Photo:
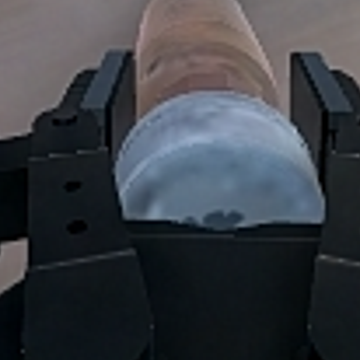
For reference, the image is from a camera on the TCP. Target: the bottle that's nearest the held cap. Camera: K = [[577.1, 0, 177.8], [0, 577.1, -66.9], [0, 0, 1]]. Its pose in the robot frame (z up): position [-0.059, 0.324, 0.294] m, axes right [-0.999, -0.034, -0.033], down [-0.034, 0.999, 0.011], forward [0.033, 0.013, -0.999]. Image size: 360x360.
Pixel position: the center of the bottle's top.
(211, 157)
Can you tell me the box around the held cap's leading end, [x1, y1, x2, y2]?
[114, 89, 314, 273]
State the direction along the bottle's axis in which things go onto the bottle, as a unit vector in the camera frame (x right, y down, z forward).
[0.03, -0.01, 1.00]
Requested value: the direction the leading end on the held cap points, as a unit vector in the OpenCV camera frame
[0.02, -0.16, 0.99]
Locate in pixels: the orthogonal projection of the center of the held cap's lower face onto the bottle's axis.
(213, 199)
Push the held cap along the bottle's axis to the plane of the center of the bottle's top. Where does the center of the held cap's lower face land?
(211, 144)
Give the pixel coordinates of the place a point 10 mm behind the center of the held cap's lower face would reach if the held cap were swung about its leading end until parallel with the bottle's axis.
(215, 208)
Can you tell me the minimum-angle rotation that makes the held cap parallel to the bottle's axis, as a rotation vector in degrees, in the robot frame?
[8, 1, 0]
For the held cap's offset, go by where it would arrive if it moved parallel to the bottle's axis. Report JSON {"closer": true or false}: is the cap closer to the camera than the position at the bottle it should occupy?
{"closer": true}
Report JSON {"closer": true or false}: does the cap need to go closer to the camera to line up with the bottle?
{"closer": false}
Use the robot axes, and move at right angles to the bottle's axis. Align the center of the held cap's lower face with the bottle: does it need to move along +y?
Yes
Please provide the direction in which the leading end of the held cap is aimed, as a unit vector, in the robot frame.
[0.02, -0.15, -0.99]
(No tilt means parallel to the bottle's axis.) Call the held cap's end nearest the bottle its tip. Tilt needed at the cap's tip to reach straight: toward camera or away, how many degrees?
Away, 8°
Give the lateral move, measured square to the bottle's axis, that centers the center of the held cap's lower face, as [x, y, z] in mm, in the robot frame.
[-0.1, 3.2, 0.0]
